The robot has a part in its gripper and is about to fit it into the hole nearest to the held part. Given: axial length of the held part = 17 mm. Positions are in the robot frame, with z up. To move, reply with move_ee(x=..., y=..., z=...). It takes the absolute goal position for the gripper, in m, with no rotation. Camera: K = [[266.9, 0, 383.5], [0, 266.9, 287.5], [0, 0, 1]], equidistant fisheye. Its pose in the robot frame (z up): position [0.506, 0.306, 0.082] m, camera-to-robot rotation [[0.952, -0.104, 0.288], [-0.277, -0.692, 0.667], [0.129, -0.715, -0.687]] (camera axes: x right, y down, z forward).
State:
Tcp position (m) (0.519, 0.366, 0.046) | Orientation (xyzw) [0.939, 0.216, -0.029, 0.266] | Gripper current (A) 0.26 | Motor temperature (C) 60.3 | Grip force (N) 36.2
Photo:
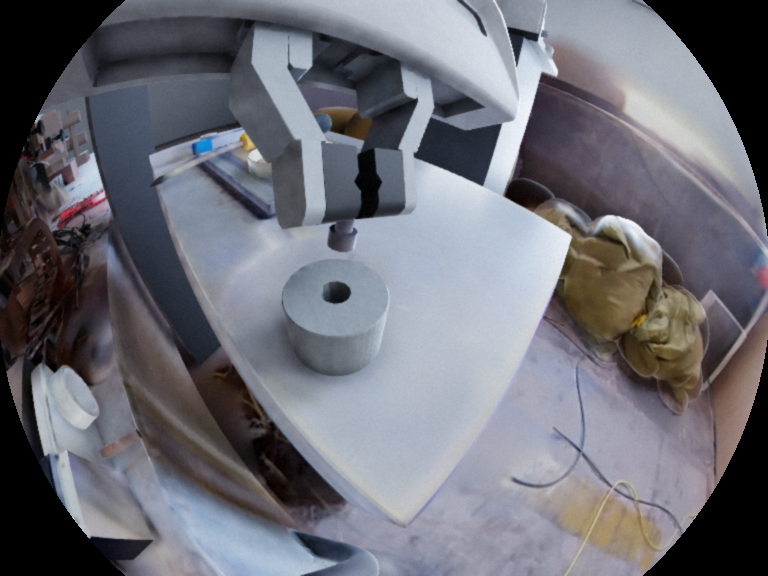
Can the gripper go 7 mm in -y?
move_ee(x=0.519, y=0.359, z=0.046)

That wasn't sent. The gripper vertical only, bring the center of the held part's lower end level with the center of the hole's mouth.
move_ee(x=0.519, y=0.366, z=0.031)
